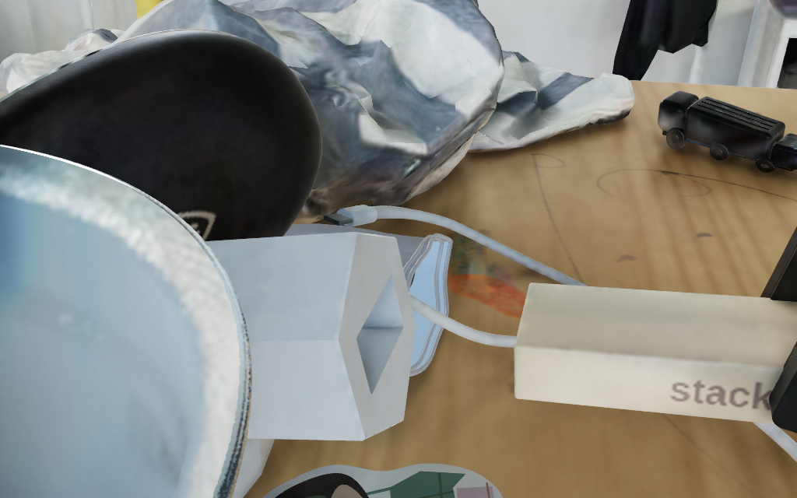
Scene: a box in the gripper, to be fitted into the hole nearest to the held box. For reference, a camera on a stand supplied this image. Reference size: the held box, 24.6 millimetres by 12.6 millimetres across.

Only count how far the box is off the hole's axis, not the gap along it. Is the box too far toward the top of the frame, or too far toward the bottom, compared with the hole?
Too far toward the bottom
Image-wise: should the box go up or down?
Up
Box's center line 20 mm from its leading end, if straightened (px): (622, 336)
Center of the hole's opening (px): (381, 332)
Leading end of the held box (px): (522, 338)
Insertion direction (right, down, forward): [-0.94, 0.05, 0.33]
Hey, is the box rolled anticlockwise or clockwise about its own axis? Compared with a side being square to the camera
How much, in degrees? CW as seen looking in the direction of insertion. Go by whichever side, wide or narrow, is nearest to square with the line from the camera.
34.1 degrees anticlockwise
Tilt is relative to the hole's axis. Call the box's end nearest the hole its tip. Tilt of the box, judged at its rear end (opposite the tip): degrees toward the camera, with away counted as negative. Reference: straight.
-4.9°
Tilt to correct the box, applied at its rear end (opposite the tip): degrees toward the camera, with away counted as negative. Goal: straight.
4.9°
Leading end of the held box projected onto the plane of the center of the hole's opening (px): (380, 340)
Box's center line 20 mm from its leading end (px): (623, 346)
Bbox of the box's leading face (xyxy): [513, 281, 529, 399]
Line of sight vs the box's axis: 83.8 degrees
